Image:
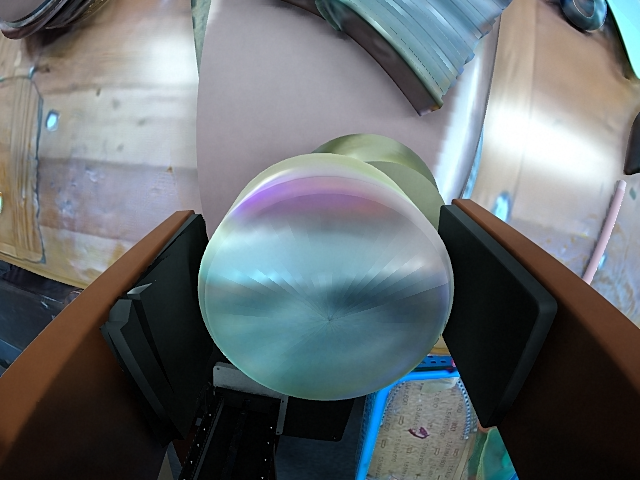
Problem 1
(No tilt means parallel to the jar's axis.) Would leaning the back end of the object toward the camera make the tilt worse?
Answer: No
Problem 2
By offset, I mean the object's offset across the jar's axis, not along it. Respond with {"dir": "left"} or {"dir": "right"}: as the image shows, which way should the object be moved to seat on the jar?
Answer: {"dir": "right"}
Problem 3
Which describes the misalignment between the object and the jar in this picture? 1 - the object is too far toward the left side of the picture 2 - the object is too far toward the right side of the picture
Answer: 1
